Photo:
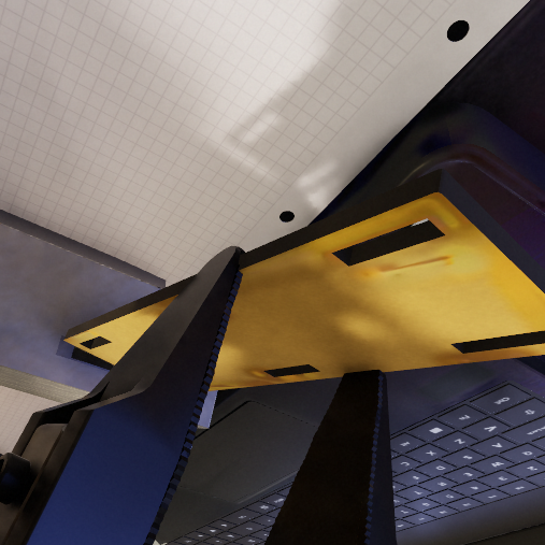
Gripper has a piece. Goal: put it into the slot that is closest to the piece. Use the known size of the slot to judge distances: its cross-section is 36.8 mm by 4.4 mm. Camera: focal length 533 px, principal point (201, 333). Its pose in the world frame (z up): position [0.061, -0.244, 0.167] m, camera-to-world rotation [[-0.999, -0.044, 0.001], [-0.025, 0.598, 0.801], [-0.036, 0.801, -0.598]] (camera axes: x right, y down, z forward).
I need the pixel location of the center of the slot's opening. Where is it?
(135, 370)
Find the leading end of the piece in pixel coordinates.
(123, 364)
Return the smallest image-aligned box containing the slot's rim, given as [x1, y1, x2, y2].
[71, 342, 194, 396]
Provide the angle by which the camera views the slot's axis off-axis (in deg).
20
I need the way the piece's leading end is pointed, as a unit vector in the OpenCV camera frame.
[-0.56, 0.15, 0.81]
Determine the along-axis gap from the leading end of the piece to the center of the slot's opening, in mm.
5.7
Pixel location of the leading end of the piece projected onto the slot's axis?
(143, 369)
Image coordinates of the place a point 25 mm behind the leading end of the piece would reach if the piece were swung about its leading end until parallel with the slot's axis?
(159, 355)
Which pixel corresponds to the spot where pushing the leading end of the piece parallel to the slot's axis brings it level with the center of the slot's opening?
(117, 365)
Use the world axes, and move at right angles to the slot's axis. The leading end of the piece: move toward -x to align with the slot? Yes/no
yes
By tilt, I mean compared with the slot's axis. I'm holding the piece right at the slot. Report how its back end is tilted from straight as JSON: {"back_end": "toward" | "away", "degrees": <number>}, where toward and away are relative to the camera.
{"back_end": "away", "degrees": 8}
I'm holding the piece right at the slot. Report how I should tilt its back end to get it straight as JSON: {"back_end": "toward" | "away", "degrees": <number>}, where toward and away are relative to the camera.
{"back_end": "toward", "degrees": 8}
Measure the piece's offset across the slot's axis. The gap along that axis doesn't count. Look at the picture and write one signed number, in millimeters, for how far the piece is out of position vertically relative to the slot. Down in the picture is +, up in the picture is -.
-2.4 mm
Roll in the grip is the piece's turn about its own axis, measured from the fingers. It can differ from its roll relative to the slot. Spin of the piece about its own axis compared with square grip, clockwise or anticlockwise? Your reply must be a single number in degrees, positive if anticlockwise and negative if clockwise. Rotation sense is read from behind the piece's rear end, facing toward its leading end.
5
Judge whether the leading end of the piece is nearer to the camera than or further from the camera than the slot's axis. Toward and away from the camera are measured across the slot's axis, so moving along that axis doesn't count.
nearer
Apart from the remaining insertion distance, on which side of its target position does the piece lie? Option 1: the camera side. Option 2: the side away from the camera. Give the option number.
1
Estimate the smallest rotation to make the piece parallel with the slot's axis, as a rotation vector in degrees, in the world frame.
[-2, 4, 6]
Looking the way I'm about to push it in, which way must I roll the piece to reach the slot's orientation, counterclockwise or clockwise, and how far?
Counterclockwise, 6°.
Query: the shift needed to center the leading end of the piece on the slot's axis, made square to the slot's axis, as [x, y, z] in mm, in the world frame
[-4.9, 2.6, -0.4]
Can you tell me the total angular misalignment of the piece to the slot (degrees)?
8
